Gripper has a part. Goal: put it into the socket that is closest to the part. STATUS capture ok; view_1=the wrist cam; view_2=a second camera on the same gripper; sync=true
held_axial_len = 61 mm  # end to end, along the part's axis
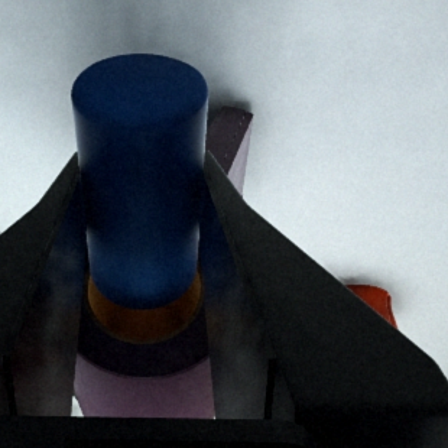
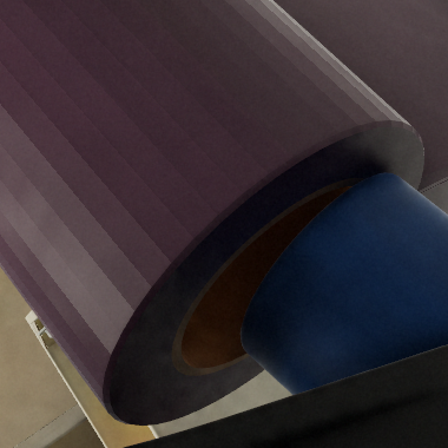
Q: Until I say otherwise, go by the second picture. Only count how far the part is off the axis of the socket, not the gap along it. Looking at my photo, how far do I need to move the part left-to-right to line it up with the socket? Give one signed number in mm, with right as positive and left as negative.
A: -5.3 mm

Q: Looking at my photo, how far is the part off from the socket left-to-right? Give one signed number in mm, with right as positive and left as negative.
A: +5.3 mm

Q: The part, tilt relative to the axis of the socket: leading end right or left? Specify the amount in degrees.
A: Left, 5°

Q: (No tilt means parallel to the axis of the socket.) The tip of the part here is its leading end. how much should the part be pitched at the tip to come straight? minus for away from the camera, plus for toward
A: -2°

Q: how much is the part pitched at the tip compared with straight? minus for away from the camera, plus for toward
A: +2°

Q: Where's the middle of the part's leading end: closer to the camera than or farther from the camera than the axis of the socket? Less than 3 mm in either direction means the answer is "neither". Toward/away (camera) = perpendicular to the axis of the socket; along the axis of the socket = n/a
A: neither

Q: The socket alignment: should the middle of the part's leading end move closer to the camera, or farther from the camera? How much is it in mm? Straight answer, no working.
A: Closer, 1.4 mm
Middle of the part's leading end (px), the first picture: (143, 266)
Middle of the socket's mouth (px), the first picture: (144, 285)
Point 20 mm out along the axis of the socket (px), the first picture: (142, 242)
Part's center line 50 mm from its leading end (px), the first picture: (141, 125)
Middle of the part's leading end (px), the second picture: (320, 259)
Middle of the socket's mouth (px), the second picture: (282, 280)
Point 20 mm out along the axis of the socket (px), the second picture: (390, 398)
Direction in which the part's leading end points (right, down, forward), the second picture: [-0.74, -0.58, 0.35]
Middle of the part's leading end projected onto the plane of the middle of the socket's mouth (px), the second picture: (315, 254)
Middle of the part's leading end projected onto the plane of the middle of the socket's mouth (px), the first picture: (143, 268)
